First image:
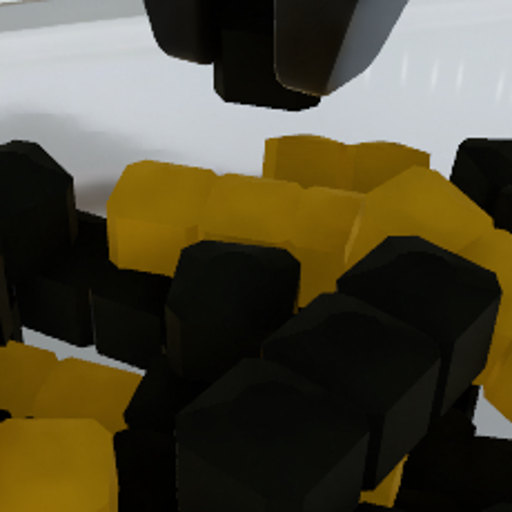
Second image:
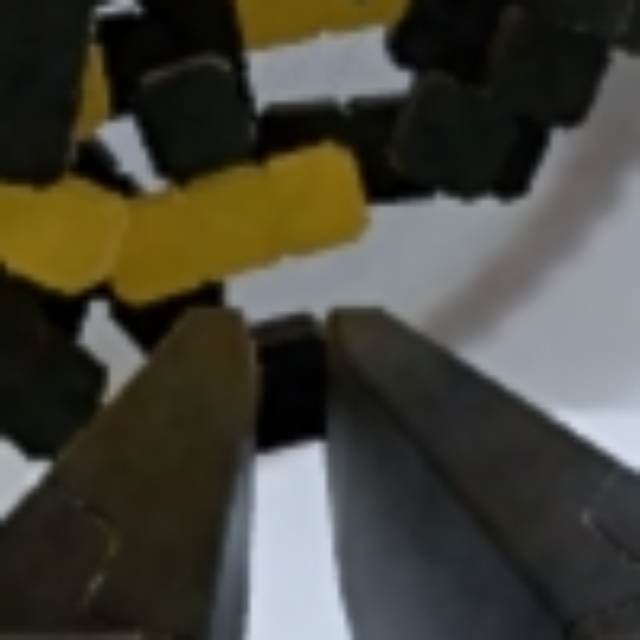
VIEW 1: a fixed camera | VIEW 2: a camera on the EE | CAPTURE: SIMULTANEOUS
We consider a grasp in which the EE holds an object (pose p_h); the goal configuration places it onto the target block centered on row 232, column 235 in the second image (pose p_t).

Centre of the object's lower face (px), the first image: [275, 79]
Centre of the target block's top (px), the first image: [251, 195]
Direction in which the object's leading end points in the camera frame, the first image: [-0.04, 0.79, 0.61]
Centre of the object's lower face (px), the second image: [280, 369]
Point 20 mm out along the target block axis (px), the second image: [239, 300]
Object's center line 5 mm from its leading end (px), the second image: [286, 388]
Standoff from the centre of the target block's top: 3.5 mm
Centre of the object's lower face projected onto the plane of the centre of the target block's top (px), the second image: [278, 355]
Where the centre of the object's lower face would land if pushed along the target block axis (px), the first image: [273, 116]
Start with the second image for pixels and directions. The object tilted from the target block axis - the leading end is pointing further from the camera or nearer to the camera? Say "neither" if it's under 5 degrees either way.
neither
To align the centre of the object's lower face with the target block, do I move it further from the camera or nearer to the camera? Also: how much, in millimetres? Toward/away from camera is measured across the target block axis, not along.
Nearer, 10.6 mm
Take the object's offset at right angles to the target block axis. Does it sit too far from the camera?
Yes.
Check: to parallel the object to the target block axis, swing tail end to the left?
Yes
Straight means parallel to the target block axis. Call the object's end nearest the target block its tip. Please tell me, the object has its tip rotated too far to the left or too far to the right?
Too far to the left.
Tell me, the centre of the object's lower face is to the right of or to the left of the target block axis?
Right
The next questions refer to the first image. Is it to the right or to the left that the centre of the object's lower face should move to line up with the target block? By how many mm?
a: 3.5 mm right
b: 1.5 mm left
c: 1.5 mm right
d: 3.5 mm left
b
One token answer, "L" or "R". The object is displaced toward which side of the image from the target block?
R
